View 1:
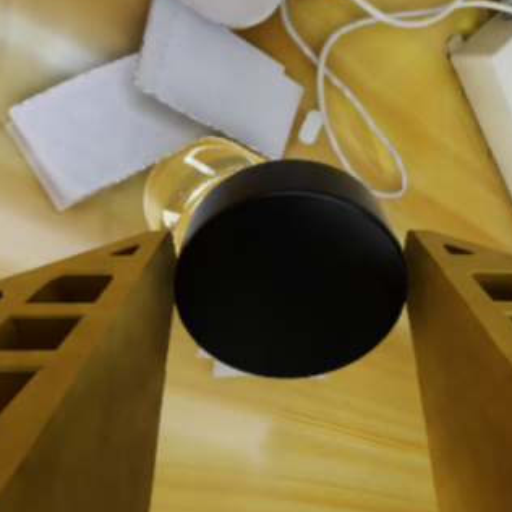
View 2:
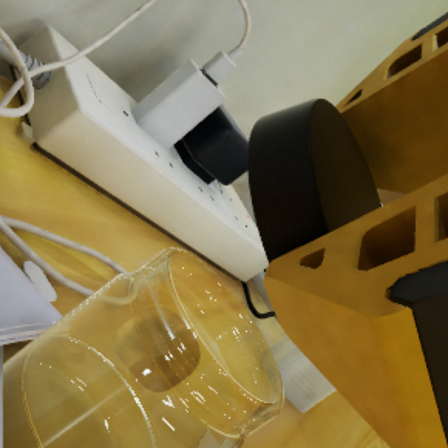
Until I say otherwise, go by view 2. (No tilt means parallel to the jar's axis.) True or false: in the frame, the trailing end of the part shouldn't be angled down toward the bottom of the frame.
True
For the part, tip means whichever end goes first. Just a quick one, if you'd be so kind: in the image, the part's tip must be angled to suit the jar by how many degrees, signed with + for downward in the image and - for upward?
+21°
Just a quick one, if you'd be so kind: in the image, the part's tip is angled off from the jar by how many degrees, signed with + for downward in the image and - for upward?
-21°
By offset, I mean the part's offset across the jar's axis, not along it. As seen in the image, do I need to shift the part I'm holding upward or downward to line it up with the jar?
downward
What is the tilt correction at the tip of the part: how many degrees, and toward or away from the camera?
15° toward the camera
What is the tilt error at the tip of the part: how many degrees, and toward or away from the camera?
15° away from the camera
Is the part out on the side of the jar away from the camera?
No
